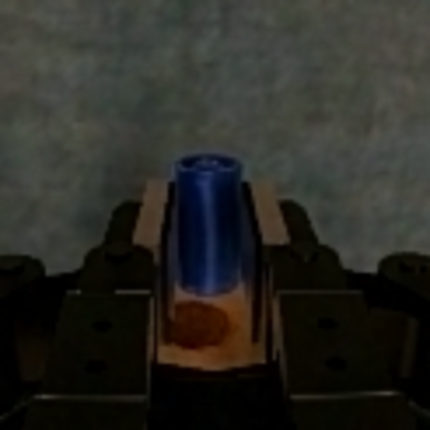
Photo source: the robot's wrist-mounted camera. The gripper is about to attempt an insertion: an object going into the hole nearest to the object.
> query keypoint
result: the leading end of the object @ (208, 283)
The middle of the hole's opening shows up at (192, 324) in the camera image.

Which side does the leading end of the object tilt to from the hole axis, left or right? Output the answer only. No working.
Right
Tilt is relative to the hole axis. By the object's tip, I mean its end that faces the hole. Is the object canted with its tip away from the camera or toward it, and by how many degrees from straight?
Tip toward the camera, 8°
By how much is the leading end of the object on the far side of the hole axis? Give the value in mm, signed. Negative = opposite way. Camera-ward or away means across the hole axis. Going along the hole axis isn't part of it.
-2.7
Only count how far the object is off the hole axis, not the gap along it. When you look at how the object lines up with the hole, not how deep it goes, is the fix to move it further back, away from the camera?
Yes
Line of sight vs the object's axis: 64 deg
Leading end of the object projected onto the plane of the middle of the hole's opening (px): (205, 331)
